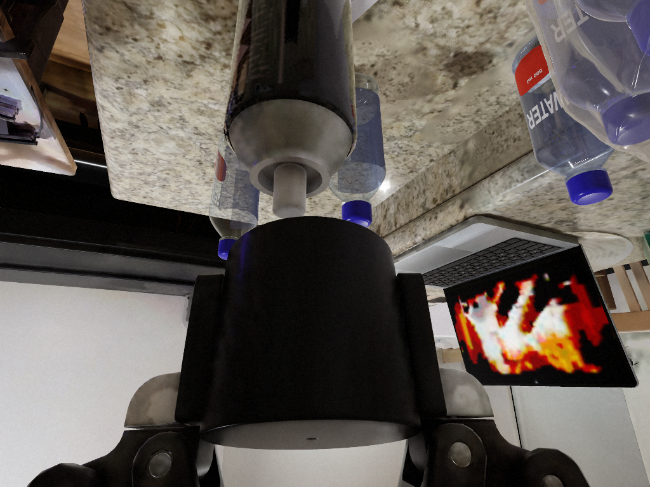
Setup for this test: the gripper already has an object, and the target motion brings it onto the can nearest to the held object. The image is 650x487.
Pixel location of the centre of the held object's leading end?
(311, 268)
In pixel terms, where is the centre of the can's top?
(289, 213)
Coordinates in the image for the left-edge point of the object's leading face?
(228, 267)
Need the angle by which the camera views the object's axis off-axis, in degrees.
58 degrees
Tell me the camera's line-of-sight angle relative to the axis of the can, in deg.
64 degrees
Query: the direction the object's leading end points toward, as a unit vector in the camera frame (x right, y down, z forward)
[-0.03, -0.81, 0.59]
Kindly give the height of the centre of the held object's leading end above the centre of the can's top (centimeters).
2.27 cm
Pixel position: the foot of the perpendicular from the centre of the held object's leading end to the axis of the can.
(287, 274)
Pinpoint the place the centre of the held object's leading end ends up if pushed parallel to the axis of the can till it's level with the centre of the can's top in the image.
(311, 204)
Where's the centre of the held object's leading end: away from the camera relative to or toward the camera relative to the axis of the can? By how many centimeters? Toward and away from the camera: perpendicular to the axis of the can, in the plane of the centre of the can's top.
toward, 0.78 cm
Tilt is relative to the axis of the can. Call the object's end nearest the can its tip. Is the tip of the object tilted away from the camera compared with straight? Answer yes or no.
yes
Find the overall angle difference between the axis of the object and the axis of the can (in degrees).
15 degrees
